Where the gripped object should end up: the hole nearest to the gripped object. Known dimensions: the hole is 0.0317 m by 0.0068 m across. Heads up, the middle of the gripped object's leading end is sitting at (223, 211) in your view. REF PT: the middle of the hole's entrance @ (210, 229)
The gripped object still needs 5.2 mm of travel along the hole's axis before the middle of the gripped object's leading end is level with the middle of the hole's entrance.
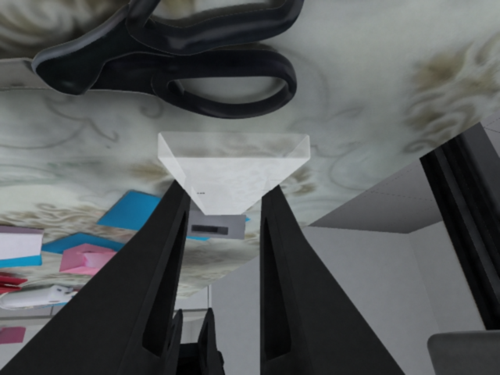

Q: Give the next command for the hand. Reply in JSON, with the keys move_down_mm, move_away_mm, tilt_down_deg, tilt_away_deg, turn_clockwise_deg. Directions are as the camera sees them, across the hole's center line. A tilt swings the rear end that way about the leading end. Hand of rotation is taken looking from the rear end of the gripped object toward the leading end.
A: {"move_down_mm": 16.1, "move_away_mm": -7.9, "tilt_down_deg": 2, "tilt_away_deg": 16, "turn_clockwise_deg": 5}

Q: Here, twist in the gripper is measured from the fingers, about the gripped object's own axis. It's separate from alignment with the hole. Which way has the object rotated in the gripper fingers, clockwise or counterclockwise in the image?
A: Counterclockwise

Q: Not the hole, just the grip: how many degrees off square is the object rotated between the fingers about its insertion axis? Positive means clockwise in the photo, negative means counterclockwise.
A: -5°

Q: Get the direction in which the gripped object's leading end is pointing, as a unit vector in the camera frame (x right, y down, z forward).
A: [-0.10, 0.15, 0.98]

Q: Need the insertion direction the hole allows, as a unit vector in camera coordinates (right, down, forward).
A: [-0.37, 0.08, 0.92]

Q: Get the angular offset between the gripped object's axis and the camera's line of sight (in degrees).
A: 4

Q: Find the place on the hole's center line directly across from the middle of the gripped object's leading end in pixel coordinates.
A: (211, 230)

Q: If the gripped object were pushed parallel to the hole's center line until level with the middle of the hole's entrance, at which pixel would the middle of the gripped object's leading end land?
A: (221, 211)

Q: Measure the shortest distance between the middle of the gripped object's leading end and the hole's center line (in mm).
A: 18.0
